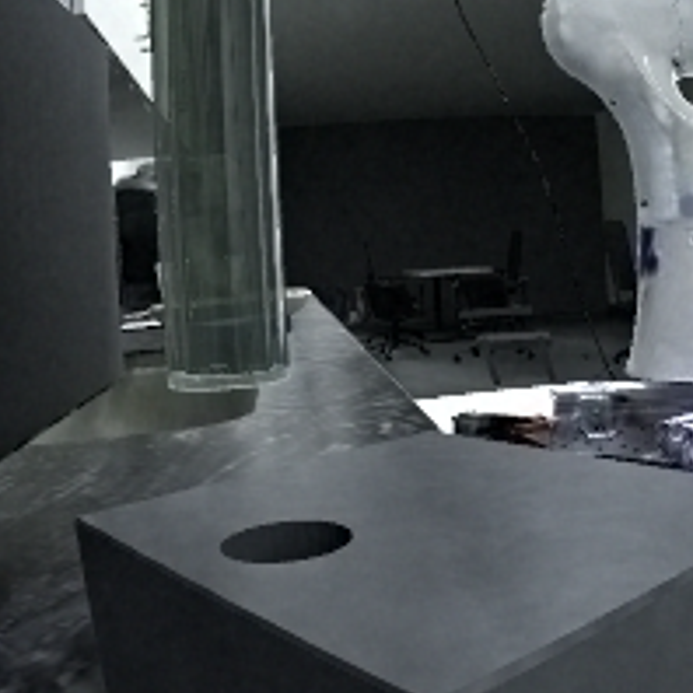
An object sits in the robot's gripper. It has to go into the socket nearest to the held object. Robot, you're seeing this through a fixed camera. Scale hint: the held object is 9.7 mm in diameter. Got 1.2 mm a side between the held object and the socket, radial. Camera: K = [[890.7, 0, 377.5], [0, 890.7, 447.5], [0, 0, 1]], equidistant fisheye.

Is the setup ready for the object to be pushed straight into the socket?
Not yet. Move the object 3.3 mm right and 7.3 mm away from the camera. Then push it straight in.
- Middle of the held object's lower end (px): (229, 381)
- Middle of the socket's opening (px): (285, 540)
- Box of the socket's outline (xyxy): [219, 520, 352, 563]
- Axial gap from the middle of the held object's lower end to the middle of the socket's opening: 15.9 mm
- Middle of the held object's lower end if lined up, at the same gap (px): (267, 366)
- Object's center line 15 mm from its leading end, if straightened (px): (211, 191)
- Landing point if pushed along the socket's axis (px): (251, 571)
